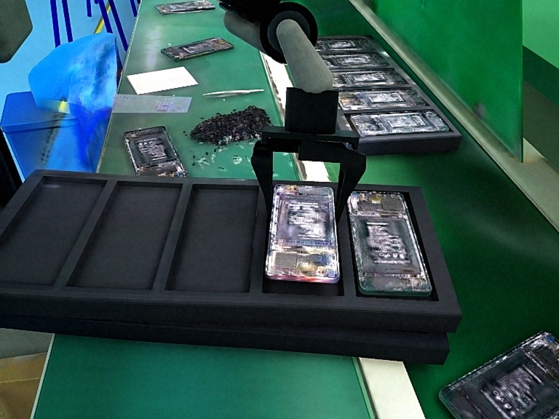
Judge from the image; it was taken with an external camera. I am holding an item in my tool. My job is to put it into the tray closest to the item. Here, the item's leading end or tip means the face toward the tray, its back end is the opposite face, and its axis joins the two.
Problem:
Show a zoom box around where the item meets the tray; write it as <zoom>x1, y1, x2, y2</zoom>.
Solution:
<zoom>170, 170, 400, 400</zoom>
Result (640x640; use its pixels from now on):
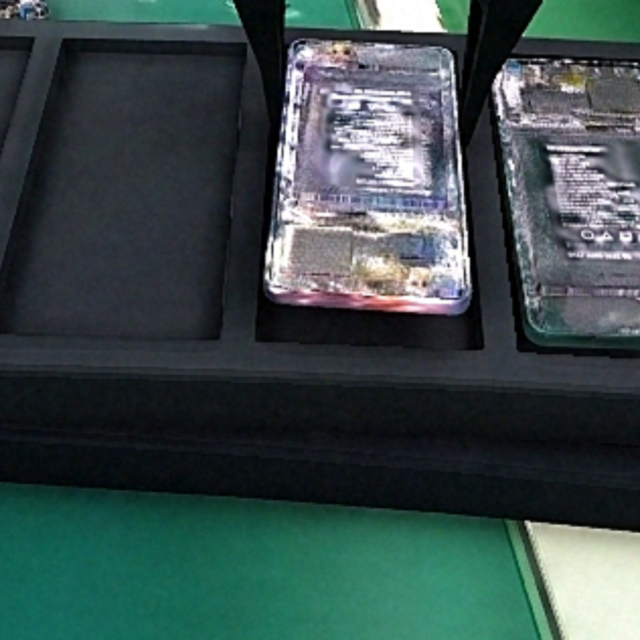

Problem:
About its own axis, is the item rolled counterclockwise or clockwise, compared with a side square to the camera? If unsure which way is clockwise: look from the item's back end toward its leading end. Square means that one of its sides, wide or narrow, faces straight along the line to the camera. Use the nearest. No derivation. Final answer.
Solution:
Counterclockwise

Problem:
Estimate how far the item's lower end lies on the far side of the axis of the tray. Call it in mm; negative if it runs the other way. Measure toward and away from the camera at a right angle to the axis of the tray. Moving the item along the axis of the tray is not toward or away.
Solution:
0
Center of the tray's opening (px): (366, 178)

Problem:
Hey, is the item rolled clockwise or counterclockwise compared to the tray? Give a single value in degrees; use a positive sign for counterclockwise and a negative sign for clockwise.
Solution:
-1.4

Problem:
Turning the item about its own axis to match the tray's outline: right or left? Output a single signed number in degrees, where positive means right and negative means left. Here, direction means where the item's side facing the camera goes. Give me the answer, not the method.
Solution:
1.4
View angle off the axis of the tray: 47.4 degrees

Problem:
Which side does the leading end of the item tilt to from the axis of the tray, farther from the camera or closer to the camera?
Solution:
Closer

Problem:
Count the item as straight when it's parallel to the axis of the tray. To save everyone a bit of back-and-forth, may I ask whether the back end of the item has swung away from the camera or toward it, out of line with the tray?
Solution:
Away

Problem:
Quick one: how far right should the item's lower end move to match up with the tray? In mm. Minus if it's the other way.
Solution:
0
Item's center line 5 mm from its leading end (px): (369, 157)
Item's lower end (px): (368, 166)
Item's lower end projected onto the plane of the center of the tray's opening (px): (367, 178)
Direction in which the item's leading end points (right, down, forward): [-0.04, 0.81, 0.59]
